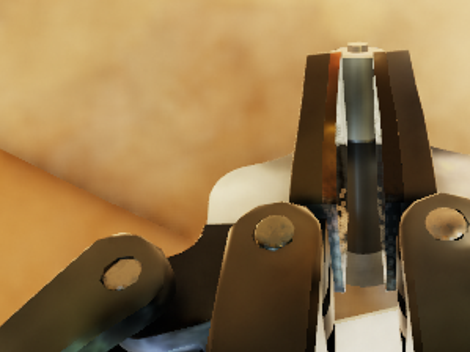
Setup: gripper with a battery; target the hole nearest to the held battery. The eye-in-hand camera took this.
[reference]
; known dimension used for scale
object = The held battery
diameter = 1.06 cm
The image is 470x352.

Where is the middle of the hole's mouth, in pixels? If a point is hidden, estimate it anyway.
(367, 265)
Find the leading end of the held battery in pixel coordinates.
(364, 244)
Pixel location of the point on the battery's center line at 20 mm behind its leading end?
(362, 161)
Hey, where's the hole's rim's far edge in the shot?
(366, 245)
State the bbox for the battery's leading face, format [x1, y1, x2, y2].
[340, 231, 388, 257]
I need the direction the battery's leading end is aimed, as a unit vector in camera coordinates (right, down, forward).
[0.04, 0.87, 0.48]
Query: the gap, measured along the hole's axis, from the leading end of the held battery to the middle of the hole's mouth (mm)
3.8 mm
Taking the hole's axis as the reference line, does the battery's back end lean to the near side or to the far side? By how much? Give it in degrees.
0 degrees
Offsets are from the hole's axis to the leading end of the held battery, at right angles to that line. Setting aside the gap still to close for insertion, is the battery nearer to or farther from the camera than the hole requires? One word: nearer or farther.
farther
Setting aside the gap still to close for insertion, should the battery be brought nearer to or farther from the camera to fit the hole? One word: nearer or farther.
nearer
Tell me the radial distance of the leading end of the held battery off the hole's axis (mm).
2.7 mm
